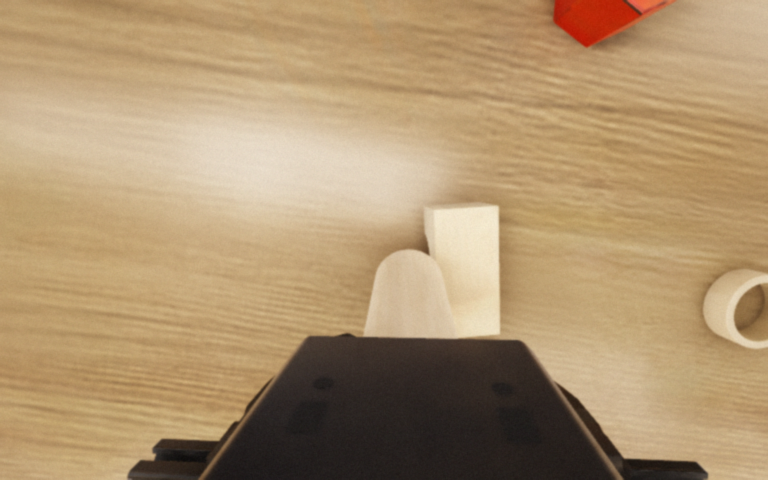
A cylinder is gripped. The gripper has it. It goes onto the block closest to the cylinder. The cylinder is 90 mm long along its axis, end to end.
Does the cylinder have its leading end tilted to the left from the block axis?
No
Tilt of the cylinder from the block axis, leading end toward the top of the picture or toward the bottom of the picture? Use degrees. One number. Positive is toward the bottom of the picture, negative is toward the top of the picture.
-7
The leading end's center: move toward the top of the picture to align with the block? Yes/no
Yes
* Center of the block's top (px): (468, 274)
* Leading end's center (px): (408, 280)
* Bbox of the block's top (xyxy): [433, 205, 500, 339]
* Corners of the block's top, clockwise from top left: (433, 209), (498, 205), (500, 334), (438, 339)
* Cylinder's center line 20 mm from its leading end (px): (409, 299)
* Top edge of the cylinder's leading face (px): (409, 248)
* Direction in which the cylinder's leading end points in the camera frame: [0.05, -0.28, 0.96]
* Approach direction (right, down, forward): [-0.06, -0.15, 0.99]
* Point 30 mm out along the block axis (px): (488, 292)
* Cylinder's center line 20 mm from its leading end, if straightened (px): (414, 293)
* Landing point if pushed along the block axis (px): (407, 277)
